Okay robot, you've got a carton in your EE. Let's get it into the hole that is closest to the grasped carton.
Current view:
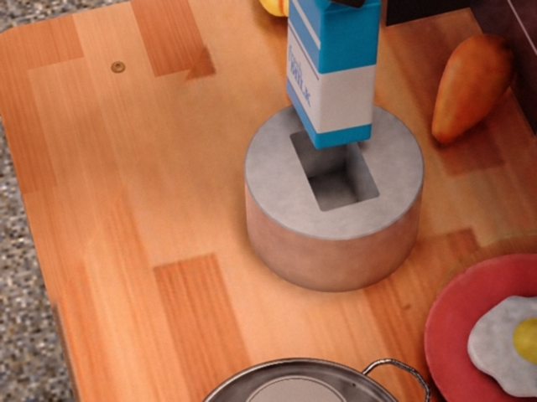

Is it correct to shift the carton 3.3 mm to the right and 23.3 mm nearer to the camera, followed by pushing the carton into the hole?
Not yet. Swing the carton's back end 12° nearer to the camera, pivoting on its leading end. Then make that move, and guide it straight in.

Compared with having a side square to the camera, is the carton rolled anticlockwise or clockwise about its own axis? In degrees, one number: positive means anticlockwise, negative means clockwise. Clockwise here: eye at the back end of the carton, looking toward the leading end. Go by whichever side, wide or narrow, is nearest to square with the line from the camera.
21
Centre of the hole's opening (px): (334, 164)
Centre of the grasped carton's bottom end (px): (327, 115)
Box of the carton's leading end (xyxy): [285, 81, 371, 151]
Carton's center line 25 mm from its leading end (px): (330, 71)
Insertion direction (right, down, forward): [0.02, 0.59, 0.81]
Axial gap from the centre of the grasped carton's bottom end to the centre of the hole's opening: 5.9 mm
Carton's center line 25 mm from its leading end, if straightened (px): (328, 79)
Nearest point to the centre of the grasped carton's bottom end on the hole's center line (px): (334, 156)
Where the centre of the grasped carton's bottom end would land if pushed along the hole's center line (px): (327, 123)
